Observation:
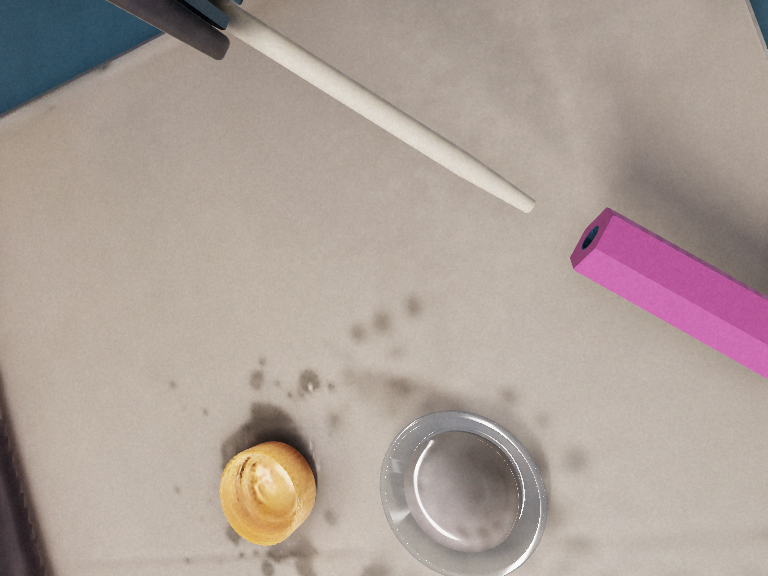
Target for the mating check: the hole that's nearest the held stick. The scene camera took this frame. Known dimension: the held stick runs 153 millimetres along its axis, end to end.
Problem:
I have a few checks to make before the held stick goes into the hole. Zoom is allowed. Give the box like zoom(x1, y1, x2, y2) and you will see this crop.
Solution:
zoom(400, 70, 640, 310)
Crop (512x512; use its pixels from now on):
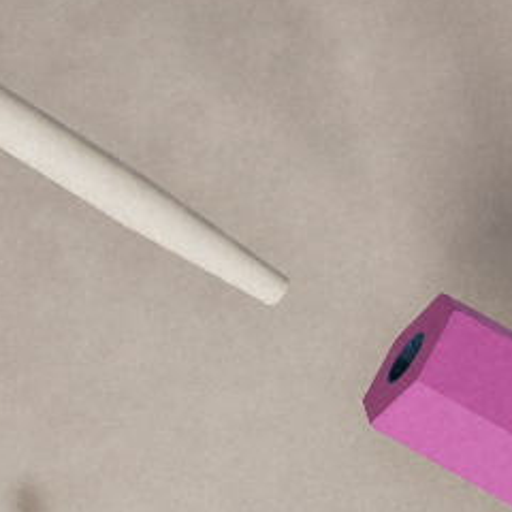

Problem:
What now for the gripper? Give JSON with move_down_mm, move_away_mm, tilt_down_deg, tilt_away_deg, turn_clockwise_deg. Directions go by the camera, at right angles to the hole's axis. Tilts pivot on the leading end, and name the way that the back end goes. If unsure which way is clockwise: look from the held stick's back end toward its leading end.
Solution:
{"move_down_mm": -0.4, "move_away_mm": 1.6, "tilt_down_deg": 3, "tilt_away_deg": 17, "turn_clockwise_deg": 0}

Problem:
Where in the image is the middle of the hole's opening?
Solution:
(405, 358)

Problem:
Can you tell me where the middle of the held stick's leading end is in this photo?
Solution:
(281, 293)

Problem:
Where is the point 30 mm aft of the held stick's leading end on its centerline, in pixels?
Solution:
(33, 136)

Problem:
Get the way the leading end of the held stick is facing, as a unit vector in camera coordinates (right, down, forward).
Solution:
[0.85, 0.45, 0.26]

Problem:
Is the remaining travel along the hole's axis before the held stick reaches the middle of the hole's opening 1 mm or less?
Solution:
no

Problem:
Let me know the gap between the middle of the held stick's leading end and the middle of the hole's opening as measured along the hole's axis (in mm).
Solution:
14.5 mm

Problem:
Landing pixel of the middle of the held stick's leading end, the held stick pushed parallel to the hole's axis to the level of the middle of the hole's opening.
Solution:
(407, 363)
